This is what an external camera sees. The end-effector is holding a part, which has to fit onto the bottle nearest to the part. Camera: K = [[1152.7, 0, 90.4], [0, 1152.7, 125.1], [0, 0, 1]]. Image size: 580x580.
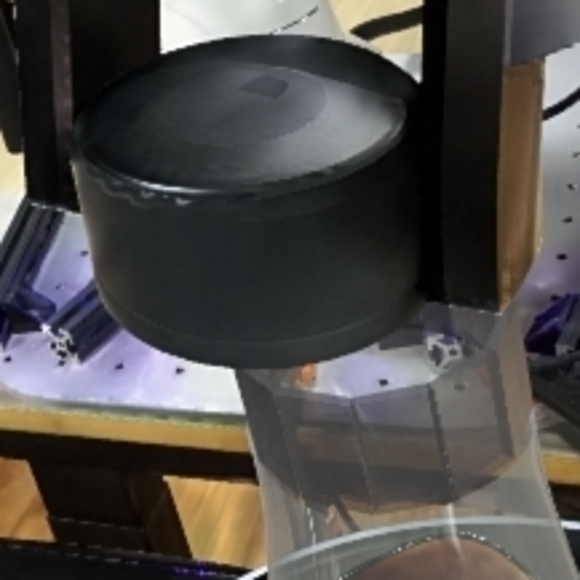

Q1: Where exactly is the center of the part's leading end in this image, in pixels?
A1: (263, 258)
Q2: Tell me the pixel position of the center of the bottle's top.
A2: (364, 309)
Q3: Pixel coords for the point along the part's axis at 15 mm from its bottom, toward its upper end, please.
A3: (248, 142)
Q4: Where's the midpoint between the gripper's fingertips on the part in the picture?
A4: (273, 227)
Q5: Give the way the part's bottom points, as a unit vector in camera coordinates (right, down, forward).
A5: [0.17, 0.88, 0.44]
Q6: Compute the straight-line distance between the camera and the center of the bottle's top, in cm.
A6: 14.5 cm
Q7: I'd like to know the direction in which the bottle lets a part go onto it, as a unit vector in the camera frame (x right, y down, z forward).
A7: [0.27, 0.88, 0.39]
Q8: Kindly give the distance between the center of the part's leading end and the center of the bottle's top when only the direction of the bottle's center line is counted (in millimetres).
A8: 13.8 mm
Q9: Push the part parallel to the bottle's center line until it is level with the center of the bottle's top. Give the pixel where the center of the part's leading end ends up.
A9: (288, 356)
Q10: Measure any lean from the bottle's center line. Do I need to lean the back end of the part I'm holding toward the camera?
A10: No.
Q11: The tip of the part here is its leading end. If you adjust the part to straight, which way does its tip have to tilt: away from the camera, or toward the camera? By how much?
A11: Toward the camera, 2 degrees
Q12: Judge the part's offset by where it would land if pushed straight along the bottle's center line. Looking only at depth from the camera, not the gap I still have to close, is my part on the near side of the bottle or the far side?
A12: It's on the near side.
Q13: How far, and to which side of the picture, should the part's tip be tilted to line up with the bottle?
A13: 6° to the right
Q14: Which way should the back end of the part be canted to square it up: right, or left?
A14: It should be canted left.
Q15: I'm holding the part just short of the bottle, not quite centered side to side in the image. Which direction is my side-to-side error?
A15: Leftward.
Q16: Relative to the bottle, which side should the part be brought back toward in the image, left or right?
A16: Right
